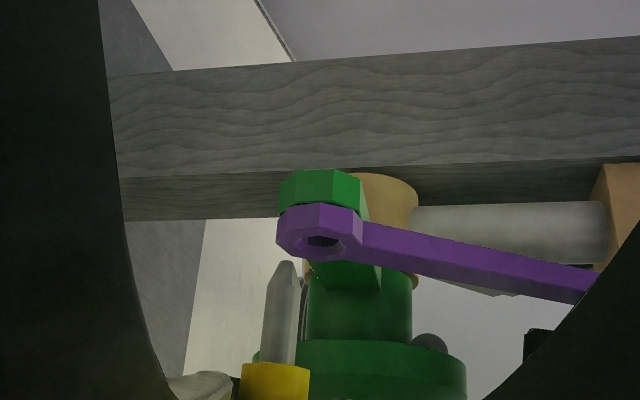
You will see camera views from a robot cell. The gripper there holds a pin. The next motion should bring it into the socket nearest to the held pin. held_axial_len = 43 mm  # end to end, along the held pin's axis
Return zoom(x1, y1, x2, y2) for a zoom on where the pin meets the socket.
zoom(150, 130, 420, 400)
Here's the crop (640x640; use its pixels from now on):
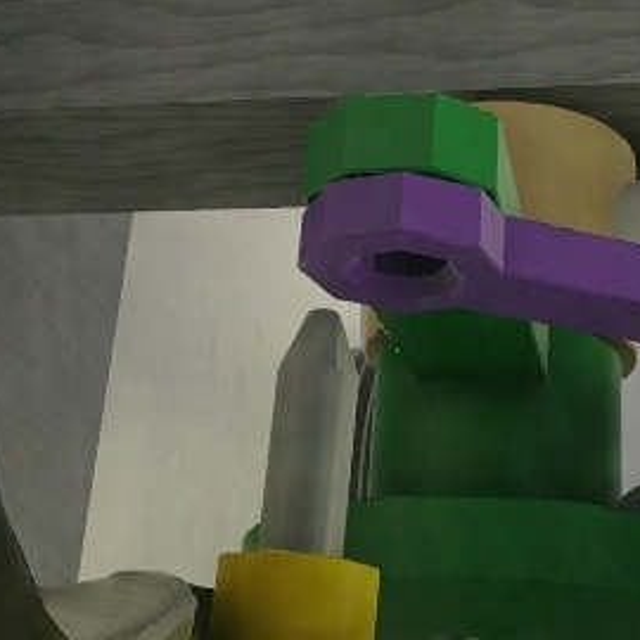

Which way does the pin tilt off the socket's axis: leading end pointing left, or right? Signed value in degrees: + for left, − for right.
-0.8

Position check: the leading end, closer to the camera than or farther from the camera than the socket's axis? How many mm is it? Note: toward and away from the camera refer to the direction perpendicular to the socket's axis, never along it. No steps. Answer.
closer, 2.4 mm

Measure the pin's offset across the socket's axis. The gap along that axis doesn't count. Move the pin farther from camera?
Yes

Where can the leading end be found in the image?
[324, 311]

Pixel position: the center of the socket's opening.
[402, 274]

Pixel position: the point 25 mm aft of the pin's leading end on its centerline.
[294, 603]

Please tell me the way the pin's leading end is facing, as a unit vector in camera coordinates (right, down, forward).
[0.08, -0.91, 0.42]

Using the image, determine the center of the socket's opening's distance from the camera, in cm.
13.7 cm

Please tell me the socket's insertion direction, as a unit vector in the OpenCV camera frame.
[0.06, -0.90, 0.44]

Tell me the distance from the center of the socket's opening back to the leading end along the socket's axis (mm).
5.0 mm

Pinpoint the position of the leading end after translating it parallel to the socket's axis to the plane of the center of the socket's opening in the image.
[329, 259]

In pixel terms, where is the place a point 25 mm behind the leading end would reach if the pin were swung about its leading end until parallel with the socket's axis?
[298, 602]

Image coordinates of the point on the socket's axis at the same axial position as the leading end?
[399, 326]
